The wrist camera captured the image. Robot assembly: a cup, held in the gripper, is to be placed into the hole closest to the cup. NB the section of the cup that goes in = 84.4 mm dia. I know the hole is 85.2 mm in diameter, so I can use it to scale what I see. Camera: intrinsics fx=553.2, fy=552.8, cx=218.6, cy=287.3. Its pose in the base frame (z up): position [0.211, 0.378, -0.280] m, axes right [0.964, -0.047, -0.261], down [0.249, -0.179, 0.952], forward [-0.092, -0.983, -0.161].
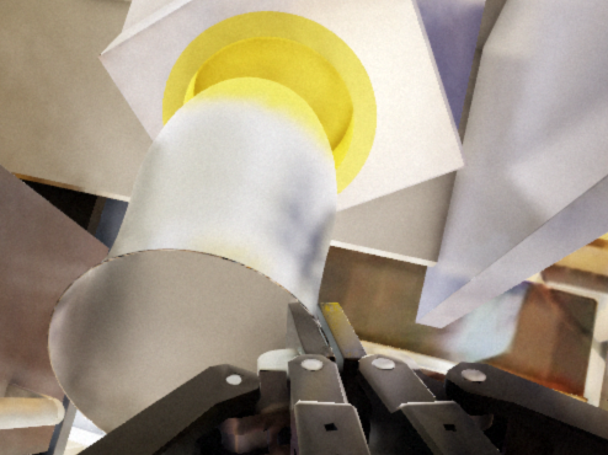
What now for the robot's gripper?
Swing the cup's back end 6° away from the viewer, pivoting on its leading end. Shift the cup 4 mm to the right and 15 mm toward the viewer. Then slide it straight in.

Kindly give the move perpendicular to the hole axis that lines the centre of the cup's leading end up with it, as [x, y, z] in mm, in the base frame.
[5.6, 11.3, -9.3]

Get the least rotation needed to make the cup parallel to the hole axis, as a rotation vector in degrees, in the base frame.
[6, -1, 0]

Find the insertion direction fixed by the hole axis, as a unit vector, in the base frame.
[-0.06, -0.62, -0.78]
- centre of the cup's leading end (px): (248, 156)
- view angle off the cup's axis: 22°
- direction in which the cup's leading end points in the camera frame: [0.15, -0.57, 0.81]
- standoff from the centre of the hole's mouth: 6 mm
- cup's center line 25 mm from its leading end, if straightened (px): (241, 181)
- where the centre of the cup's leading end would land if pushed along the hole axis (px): (250, 150)
